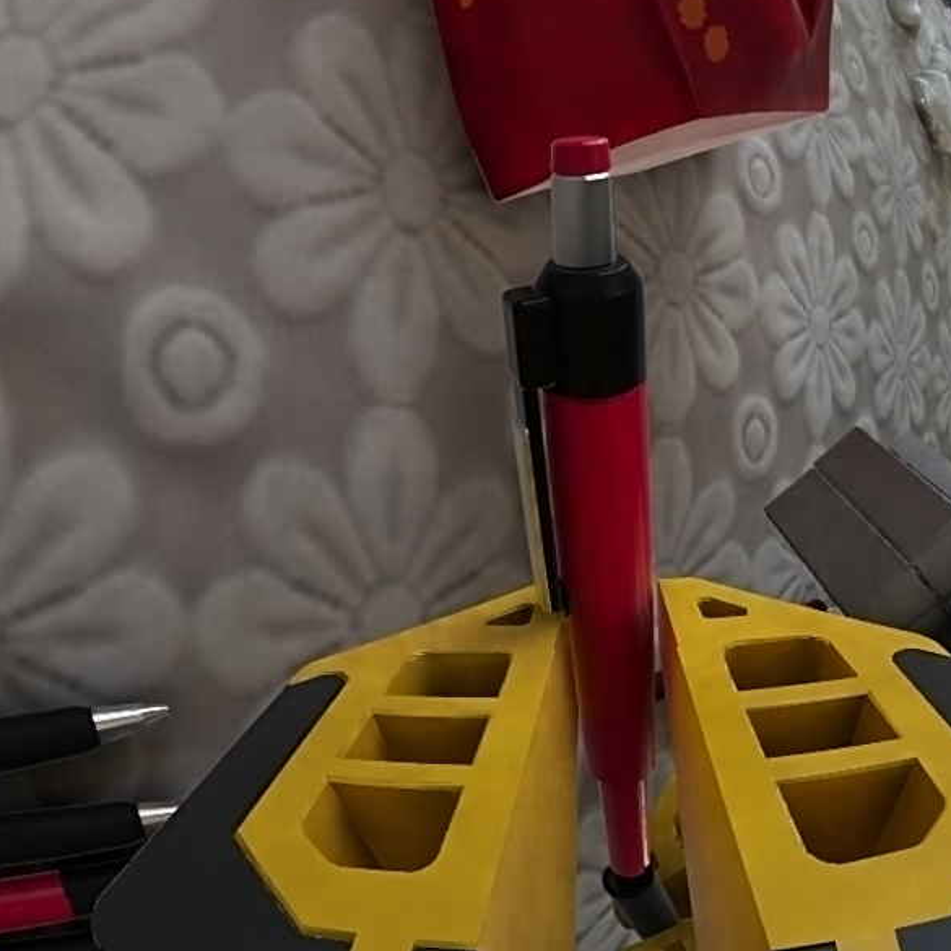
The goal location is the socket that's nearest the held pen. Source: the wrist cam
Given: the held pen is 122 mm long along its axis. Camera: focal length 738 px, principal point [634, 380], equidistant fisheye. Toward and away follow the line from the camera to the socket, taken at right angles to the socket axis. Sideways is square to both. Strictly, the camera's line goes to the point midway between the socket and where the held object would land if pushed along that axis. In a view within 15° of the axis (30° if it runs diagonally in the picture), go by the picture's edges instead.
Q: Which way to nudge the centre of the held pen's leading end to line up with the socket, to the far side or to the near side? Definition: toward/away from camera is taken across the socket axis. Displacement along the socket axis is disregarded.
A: far side

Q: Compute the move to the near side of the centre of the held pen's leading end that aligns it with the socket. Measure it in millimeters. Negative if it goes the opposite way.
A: -3.1

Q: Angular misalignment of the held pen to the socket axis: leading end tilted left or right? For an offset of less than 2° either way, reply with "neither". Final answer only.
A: left

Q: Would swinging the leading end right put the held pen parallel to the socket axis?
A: yes

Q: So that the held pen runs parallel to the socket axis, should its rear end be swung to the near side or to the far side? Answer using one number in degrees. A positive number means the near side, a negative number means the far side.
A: -7

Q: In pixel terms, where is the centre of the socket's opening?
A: [627, 876]

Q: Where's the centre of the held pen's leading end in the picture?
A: [629, 860]

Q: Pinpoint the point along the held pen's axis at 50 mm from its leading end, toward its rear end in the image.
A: [615, 697]

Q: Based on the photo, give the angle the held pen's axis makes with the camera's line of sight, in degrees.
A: 27°

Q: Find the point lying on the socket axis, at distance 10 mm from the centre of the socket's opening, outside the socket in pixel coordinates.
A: [614, 854]

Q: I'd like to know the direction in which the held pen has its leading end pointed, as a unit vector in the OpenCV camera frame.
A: [0.03, 0.90, 0.43]

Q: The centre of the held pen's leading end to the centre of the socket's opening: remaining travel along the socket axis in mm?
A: 10.5 mm

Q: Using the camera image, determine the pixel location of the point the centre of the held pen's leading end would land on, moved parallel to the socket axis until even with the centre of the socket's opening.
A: [642, 883]

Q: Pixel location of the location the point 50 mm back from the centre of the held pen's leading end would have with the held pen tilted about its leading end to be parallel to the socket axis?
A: [540, 695]
